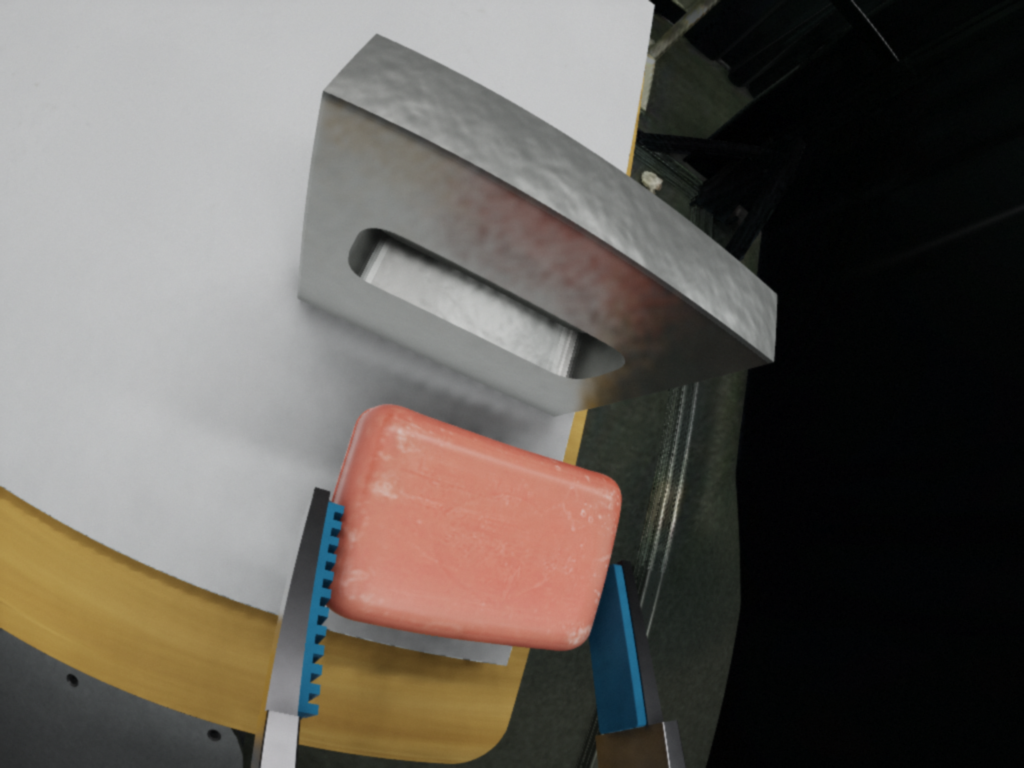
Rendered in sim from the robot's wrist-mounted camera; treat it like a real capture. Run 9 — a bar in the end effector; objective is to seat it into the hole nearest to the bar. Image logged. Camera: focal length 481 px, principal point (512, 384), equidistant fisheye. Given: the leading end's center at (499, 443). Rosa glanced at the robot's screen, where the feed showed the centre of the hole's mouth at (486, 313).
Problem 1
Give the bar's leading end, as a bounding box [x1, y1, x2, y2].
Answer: [376, 400, 613, 476]
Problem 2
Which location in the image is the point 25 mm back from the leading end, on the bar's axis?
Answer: (477, 531)
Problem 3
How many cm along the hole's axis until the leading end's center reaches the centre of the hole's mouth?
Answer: 3.1 cm
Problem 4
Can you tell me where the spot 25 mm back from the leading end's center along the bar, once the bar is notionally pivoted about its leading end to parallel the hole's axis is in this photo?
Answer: (472, 529)
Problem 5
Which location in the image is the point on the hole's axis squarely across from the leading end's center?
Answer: (449, 416)
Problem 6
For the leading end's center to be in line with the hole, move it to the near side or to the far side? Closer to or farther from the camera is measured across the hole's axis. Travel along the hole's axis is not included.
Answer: Near side
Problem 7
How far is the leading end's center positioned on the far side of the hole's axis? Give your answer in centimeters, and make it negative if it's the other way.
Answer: 1.2
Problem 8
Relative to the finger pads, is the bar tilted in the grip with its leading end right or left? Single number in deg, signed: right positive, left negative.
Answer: 0
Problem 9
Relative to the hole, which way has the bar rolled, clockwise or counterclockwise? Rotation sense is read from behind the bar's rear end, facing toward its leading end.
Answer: Clockwise
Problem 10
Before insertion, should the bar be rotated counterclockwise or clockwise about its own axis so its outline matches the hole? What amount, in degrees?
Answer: 2° counterclockwise
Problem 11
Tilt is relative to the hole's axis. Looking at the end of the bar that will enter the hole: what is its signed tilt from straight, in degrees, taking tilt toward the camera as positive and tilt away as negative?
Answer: 2°
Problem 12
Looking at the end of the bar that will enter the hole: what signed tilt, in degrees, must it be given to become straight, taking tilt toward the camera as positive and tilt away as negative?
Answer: -2°
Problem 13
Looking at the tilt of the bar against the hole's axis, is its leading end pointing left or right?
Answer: Left
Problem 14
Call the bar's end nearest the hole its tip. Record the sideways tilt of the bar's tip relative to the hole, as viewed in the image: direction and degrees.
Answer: Left, 4°
